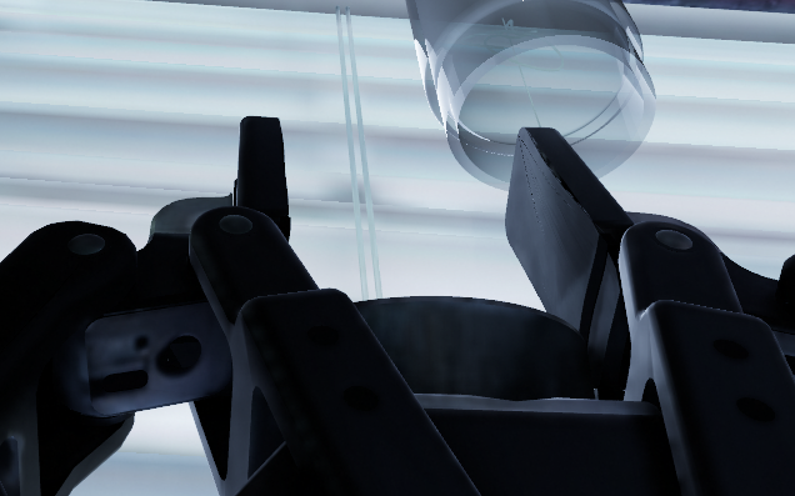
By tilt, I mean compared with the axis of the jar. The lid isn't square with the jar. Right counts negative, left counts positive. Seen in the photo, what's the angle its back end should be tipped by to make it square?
-7°
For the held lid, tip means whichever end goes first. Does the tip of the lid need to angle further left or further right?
Further left
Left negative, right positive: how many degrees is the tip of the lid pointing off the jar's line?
7°
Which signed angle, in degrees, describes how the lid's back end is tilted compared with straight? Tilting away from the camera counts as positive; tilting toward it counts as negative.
+19°
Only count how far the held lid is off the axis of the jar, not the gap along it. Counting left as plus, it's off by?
29 mm
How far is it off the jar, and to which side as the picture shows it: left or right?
29 mm to the left
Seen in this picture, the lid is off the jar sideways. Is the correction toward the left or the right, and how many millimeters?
Toward the right, 29 mm
